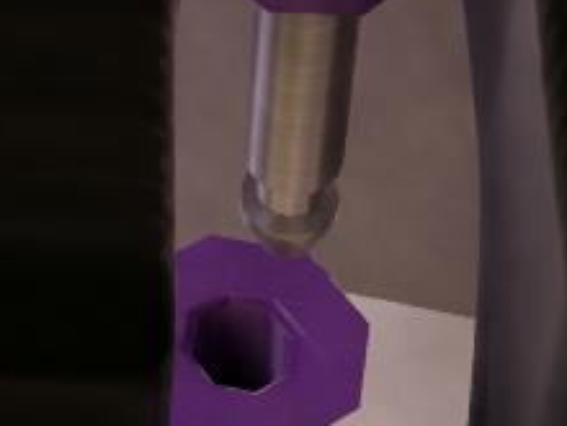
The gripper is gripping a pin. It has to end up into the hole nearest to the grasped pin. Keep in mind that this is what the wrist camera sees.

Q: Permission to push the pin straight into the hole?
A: No. Tilt the pin's tail end 3° right and 7° to the far side, pivoting on its leading end. Shift the pin 2.0 mm left. Then push it straight in.

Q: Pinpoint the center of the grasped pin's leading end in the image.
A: (286, 239)

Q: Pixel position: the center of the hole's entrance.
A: (242, 342)

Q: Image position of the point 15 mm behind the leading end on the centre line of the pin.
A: (296, 128)
